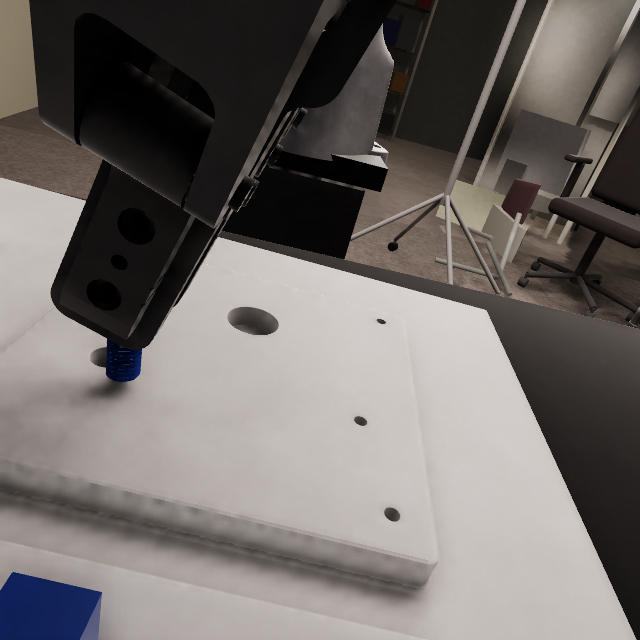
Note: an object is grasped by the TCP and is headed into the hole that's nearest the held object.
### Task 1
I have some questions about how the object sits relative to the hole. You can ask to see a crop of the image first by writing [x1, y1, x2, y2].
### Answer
[30, 300, 180, 450]
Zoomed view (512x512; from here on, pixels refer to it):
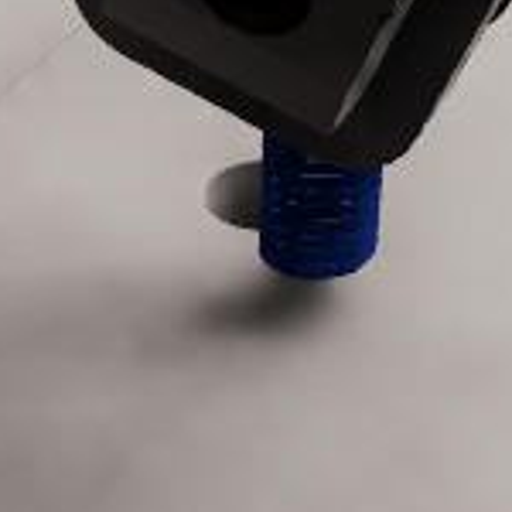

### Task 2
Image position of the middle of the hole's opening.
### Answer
[266, 194]

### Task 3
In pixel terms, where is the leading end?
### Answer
[318, 249]

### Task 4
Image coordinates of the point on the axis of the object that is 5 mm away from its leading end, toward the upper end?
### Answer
[321, 194]

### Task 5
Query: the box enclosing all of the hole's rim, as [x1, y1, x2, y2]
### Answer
[203, 160, 327, 229]

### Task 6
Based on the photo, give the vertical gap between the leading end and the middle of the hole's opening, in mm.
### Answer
3.3 mm

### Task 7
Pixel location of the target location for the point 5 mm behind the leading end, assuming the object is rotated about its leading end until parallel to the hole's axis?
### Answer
[323, 194]

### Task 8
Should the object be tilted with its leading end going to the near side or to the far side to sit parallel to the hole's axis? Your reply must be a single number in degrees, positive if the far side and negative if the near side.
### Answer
0

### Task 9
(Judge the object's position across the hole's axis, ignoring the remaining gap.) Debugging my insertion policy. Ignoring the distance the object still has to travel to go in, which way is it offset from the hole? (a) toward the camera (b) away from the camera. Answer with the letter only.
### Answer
a

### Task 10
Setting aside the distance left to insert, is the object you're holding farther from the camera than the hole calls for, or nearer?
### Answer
Nearer

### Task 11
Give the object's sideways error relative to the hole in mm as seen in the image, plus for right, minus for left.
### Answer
+3.9 mm
